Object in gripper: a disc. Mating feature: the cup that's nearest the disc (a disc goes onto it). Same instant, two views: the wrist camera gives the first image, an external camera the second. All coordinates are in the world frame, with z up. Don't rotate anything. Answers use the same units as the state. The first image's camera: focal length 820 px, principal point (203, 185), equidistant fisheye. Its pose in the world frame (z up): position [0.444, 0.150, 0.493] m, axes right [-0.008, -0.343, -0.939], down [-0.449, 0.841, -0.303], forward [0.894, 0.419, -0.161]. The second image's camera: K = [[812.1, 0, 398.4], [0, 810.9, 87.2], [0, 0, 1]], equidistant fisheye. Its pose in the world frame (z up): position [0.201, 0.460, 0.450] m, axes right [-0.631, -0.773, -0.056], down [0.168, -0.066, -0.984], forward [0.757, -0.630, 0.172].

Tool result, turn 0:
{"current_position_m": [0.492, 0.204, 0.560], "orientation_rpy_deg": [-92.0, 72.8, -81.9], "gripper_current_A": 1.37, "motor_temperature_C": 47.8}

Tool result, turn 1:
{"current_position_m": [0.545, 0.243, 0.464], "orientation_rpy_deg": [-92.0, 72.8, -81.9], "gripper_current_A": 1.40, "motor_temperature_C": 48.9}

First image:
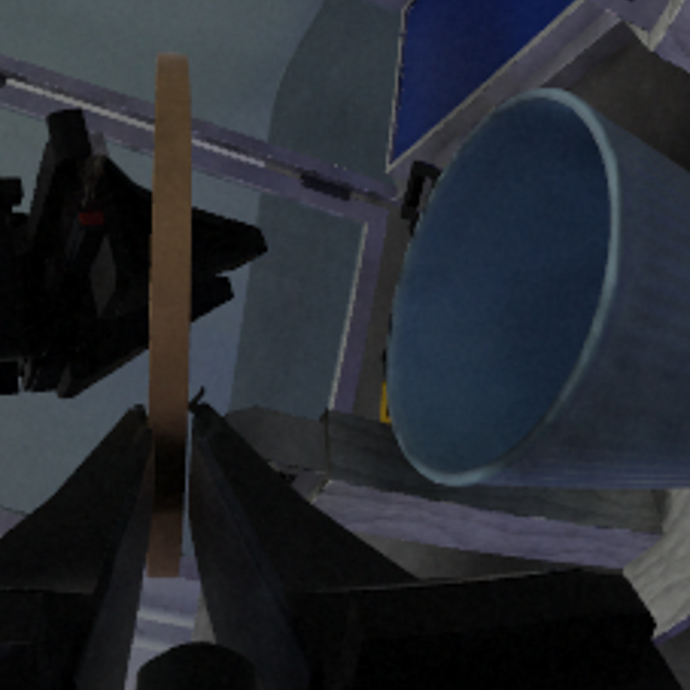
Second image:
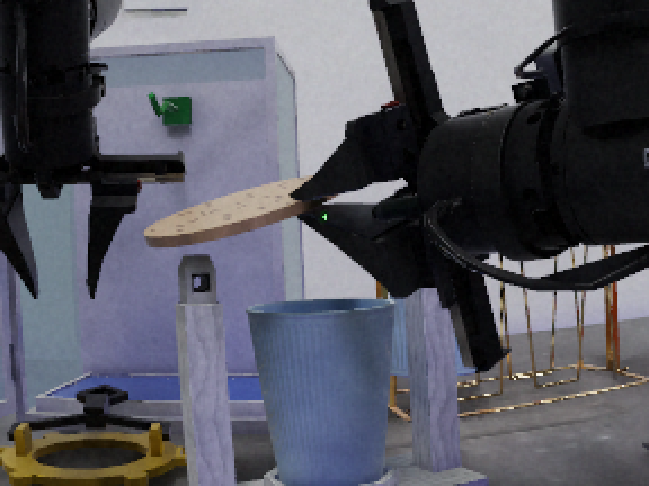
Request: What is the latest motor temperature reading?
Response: 48.9 C

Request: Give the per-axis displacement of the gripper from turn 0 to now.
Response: [0.053, 0.039, -0.096]
